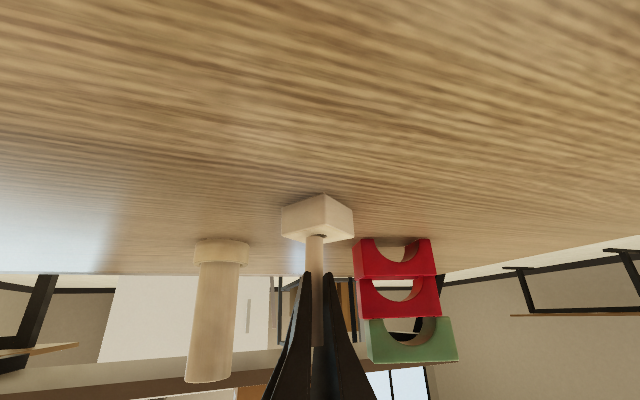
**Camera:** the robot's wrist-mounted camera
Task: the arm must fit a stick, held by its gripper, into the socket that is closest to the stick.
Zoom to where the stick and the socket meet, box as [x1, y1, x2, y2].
[270, 220, 380, 330]
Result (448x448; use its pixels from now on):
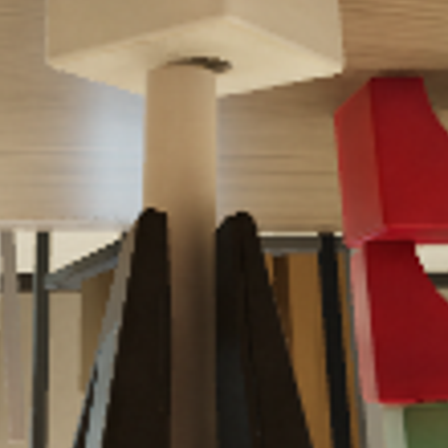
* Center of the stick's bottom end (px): [180, 73]
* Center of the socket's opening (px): [195, 69]
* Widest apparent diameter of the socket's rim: 72 px
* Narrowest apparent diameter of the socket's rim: 19 px
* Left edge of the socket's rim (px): [159, 70]
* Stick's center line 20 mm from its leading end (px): [179, 237]
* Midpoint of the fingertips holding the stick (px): [190, 227]
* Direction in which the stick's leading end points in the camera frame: [0.00, -0.92, 0.39]
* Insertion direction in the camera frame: [-0.04, -0.92, 0.39]
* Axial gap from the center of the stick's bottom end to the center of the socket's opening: 2.1 mm
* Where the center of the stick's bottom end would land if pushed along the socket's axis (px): [180, 57]
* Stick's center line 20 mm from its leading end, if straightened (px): [185, 237]
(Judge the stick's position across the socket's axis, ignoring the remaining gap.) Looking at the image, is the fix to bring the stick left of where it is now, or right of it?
The fix is to bring it right.
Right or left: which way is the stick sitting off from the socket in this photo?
left
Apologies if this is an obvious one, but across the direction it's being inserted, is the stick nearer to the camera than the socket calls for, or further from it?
nearer
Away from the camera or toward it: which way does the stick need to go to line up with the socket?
away
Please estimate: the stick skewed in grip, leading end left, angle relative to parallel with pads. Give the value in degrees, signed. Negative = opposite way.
0
